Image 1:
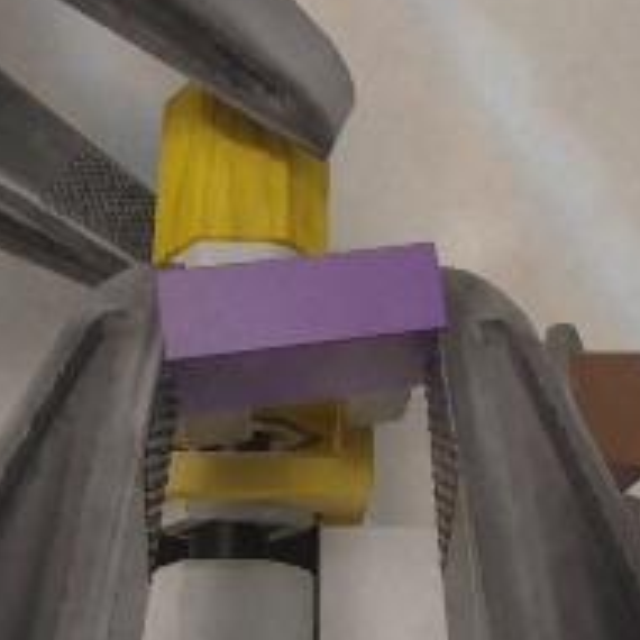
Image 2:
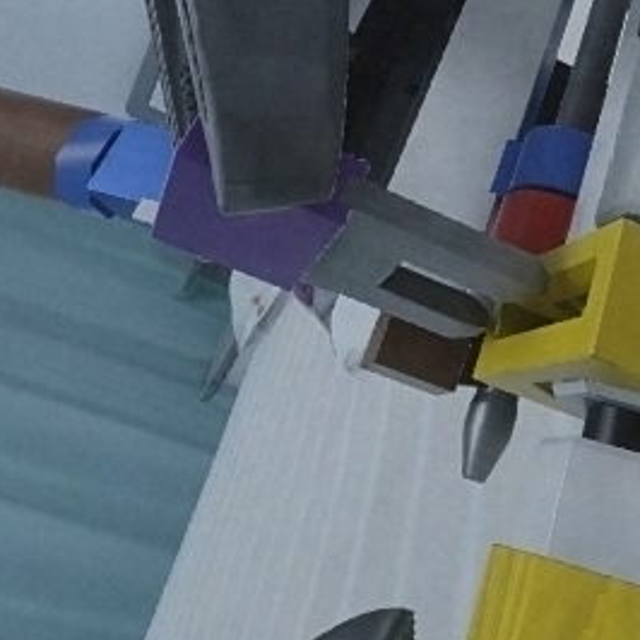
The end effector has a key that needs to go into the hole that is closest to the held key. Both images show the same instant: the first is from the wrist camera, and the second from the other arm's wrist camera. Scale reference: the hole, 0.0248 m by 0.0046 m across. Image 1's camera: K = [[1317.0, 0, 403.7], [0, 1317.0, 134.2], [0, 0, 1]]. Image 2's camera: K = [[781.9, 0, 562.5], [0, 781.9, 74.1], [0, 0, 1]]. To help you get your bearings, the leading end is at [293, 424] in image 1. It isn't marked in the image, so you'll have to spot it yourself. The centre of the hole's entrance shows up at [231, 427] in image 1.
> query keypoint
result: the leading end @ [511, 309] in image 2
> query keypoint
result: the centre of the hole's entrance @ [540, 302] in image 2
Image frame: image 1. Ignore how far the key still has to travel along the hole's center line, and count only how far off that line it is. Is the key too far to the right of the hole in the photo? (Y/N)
Y
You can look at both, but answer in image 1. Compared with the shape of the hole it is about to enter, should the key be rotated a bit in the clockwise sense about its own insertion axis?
Yes
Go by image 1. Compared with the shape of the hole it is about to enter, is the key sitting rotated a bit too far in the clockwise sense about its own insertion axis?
No
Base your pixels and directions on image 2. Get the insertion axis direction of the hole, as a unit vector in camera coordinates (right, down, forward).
[0.85, 0.44, 0.27]
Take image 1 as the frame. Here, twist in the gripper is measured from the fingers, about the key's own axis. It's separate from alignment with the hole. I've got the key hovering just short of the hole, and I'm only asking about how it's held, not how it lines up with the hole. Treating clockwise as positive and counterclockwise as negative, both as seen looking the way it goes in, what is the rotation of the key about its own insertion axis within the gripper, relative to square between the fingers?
-9°
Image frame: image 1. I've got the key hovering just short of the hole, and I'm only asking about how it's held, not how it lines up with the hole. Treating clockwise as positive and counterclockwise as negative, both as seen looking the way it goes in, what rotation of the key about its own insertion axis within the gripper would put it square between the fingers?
9°
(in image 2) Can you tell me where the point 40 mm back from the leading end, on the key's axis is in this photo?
[200, 178]
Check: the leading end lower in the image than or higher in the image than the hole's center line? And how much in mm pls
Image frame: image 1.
0 mm
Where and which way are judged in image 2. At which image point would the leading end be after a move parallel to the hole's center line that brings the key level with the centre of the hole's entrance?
[516, 311]
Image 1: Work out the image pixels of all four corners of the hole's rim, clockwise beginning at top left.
[122, 398], [341, 400], [341, 455], [117, 454]
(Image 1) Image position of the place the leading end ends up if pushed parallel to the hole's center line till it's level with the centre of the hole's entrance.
[292, 426]
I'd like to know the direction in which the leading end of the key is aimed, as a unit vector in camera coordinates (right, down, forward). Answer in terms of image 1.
[-0.09, 0.44, 0.89]
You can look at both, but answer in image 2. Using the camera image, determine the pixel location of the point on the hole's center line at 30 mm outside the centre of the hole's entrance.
[302, 201]
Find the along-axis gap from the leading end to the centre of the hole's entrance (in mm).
1 mm
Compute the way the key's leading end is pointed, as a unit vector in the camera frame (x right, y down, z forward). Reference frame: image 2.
[0.85, 0.45, 0.27]
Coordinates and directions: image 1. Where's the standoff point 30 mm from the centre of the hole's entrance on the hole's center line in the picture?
[223, 345]
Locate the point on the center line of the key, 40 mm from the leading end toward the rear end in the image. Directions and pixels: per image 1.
[301, 308]
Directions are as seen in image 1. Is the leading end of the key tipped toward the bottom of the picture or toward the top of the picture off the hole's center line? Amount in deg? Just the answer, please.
0 degrees
